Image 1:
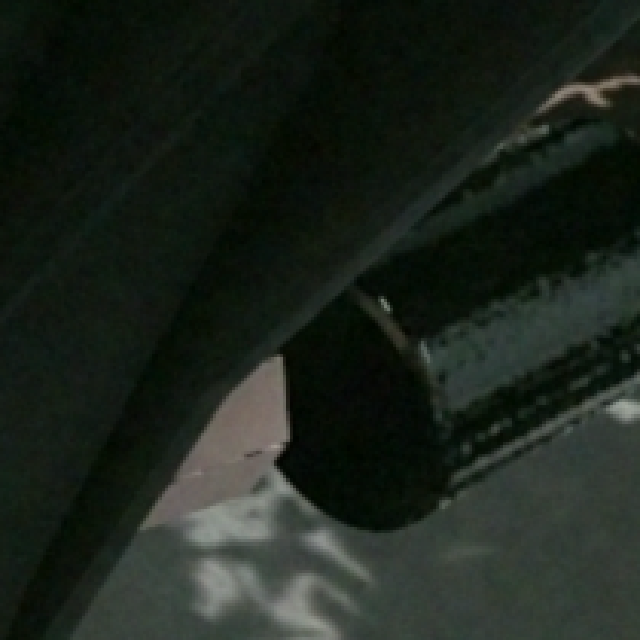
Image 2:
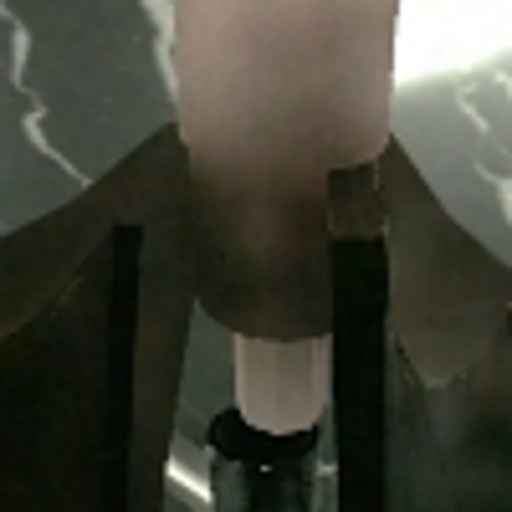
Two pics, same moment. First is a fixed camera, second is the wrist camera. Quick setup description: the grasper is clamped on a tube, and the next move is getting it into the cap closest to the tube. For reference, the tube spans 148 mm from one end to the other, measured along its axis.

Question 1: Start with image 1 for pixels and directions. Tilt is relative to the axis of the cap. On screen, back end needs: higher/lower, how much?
Lower, 7°
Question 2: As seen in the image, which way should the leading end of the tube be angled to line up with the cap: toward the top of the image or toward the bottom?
top
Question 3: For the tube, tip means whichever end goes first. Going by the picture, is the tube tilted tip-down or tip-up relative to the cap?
tip-down
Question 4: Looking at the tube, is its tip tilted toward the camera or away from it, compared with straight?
away
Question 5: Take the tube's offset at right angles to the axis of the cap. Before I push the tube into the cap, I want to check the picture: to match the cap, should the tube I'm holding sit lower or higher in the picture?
lower
